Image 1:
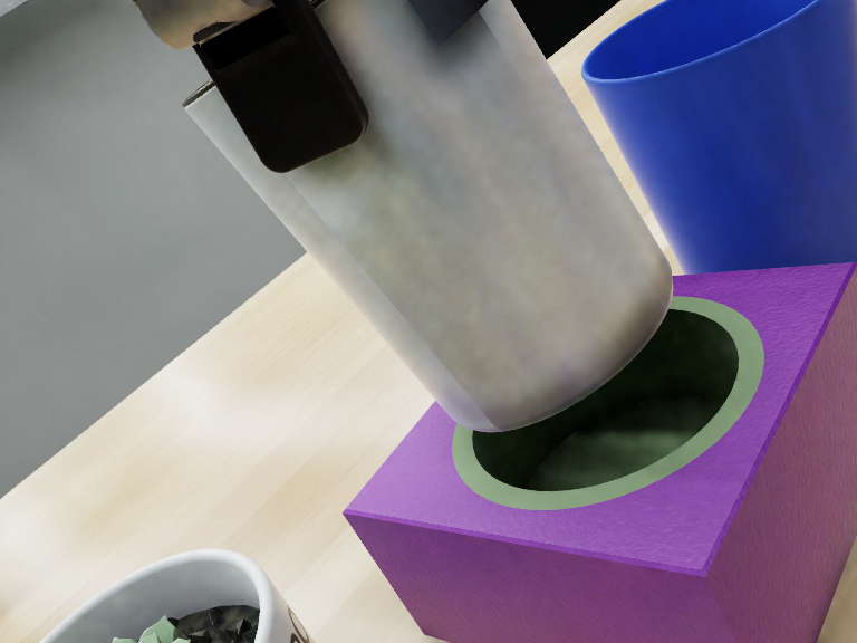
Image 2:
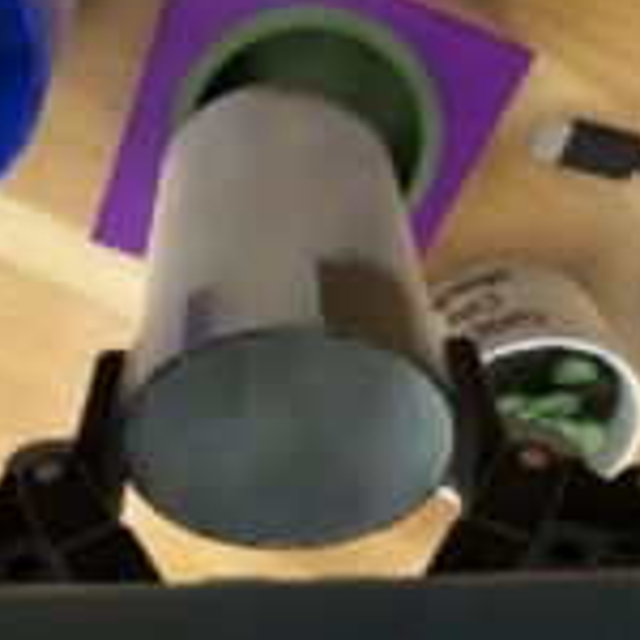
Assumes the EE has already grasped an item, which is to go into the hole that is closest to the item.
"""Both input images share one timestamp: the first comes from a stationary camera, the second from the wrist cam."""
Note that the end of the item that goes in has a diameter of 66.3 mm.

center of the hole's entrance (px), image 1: (598, 391)
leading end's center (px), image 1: (560, 343)
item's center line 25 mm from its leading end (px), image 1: (504, 266)
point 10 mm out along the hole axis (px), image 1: (582, 359)
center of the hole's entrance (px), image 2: (305, 148)
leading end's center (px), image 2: (276, 185)
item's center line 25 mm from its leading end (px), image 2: (278, 238)
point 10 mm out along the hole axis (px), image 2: (307, 161)
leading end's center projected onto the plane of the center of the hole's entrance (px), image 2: (275, 170)
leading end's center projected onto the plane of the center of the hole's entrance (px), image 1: (576, 377)
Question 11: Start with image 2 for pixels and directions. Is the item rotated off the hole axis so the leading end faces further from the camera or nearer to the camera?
nearer
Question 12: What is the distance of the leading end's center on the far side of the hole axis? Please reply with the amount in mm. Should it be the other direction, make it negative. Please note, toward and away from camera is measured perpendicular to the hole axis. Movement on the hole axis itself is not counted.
+6
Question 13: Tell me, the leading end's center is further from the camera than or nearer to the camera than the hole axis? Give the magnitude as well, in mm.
further, 6 mm
